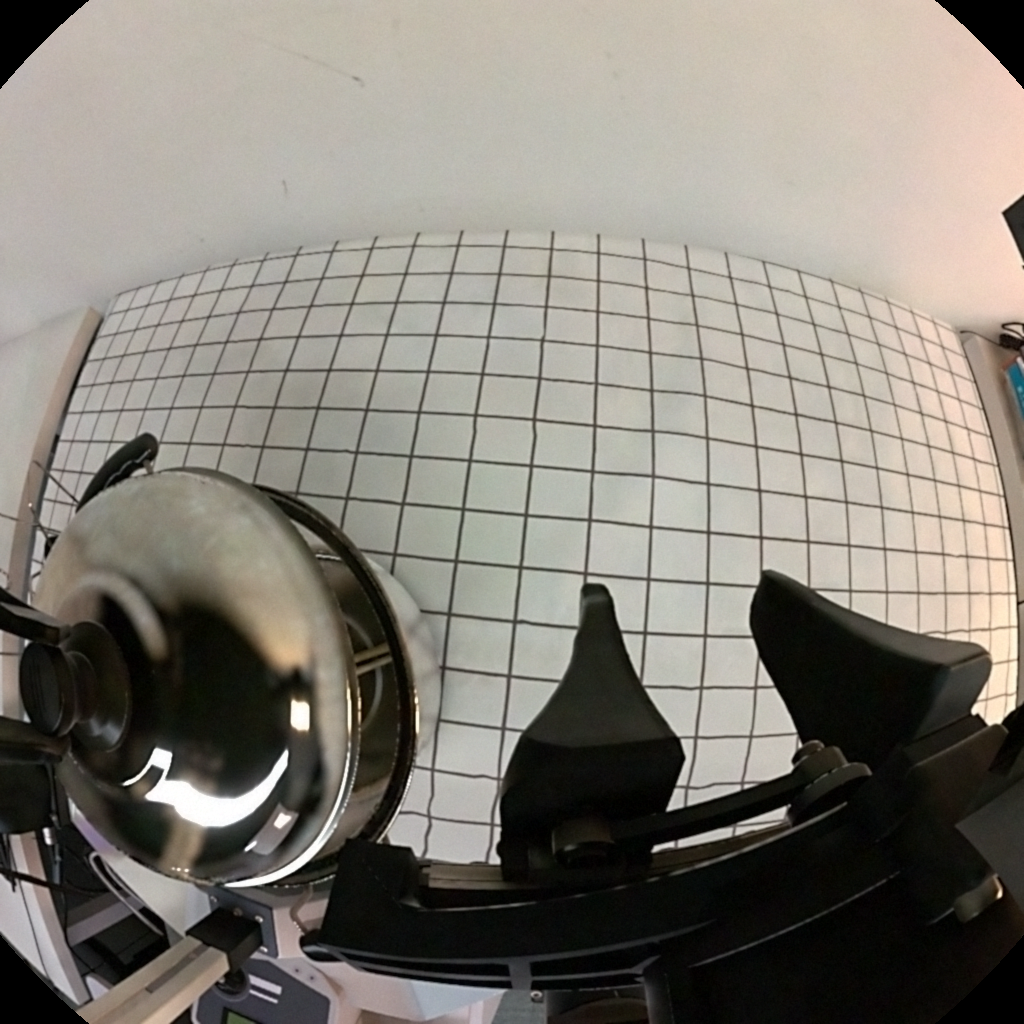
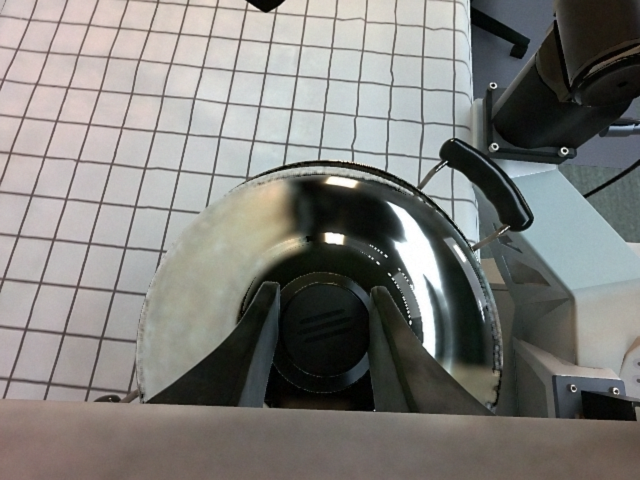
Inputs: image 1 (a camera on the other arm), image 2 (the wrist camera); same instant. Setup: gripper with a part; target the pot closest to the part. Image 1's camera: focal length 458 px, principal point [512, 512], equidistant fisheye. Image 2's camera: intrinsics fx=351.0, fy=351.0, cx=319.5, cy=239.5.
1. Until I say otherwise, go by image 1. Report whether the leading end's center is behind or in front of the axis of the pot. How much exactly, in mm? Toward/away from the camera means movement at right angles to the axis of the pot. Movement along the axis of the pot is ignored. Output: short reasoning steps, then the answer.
Leading end at [162, 681], pot at [212, 692]
Gap along the axis ≈ 25.3 mm
Pushed straight in, it lands at [193, 679]
Its miss has a component of 16.3 px away from the viewer
Scale that way ≈ 1.33 px/mm
Offset = 16.3 / 1.33 = 12.3 mm
So: 12.3 mm behind
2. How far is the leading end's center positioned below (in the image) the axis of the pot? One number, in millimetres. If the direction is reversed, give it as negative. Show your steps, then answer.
Leading end at [162, 681], pot at [212, 692]
Gap along the axis ≈ 25.3 mm
Pushed straight in, it lands at [193, 679]
Its miss has a component of 14.9 px toward the top of the picture
Scale that way ≈ 1.89 px/mm
Offset = 14.9 / 1.89 = 7.9 mm
So: -7.9
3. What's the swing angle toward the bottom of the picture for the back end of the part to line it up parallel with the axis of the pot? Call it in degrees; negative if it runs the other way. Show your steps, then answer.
Leading end at [162, 681]
50 mm back along its center line: [87, 686]
If it were straight, that would be at [86, 685]
The difference has a component of 1.3 px toward the bottom of the picture
At about 2.47 px/mm, that's 1.3 / 2.47 = 0.5 mm
Its back end leans asin(0.5 / 50) = 1° that way, so its leading end points toward the top of the picture
So: -1
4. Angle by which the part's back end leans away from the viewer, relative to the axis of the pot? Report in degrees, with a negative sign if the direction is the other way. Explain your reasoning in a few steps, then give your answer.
If it were straight, the part would be seen about 45° from end-on
It's seen about 44° from end-on
Its back end leans 45 - 44 = 1° toward the viewer, so its leading end points away from the viewer
So: -1
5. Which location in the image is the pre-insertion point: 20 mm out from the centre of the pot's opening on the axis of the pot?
[188, 695]
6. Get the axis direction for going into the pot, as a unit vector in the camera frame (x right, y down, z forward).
[0.03, 0.25, 0.97]
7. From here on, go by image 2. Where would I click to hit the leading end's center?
[320, 331]
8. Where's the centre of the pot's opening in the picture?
[327, 310]
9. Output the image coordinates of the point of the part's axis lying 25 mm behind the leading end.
[321, 329]
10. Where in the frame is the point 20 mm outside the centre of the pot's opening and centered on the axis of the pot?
[328, 308]
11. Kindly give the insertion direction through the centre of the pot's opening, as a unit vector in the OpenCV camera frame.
[-0.01, 0.26, 0.97]
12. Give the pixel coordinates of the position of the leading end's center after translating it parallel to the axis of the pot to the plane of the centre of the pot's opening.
[320, 331]
